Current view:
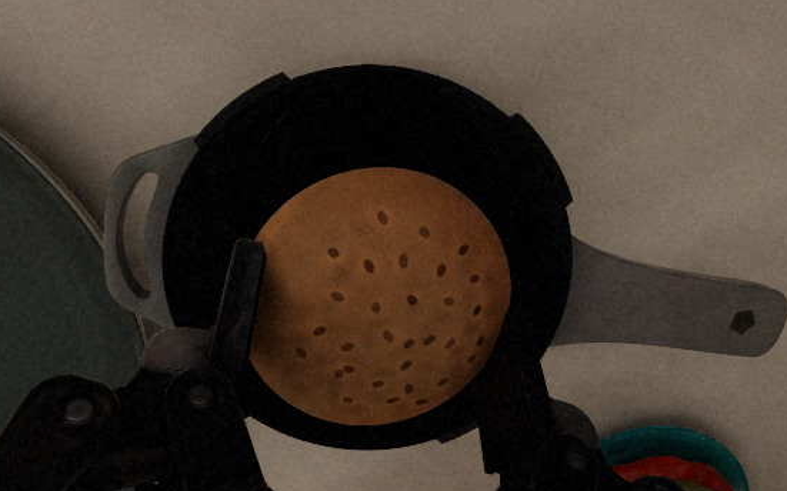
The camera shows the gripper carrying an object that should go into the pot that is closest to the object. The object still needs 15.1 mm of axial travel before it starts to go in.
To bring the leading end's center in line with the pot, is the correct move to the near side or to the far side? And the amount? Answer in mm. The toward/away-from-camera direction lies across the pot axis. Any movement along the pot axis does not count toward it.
Far side, 0.9 mm
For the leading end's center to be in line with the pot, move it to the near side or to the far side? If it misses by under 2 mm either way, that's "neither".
neither
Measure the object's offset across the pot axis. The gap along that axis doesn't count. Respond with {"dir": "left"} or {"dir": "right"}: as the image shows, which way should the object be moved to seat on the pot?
{"dir": "left"}
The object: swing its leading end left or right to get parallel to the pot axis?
Right
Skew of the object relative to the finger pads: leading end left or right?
Right
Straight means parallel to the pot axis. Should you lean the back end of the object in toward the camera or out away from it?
toward
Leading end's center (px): (373, 295)
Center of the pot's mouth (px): (369, 278)
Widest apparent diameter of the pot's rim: 398 px
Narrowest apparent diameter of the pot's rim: 371 px
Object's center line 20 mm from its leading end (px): (382, 333)
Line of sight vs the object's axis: 26 deg
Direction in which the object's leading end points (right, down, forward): [-0.10, -0.38, 0.92]
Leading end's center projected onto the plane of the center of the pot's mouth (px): (371, 275)
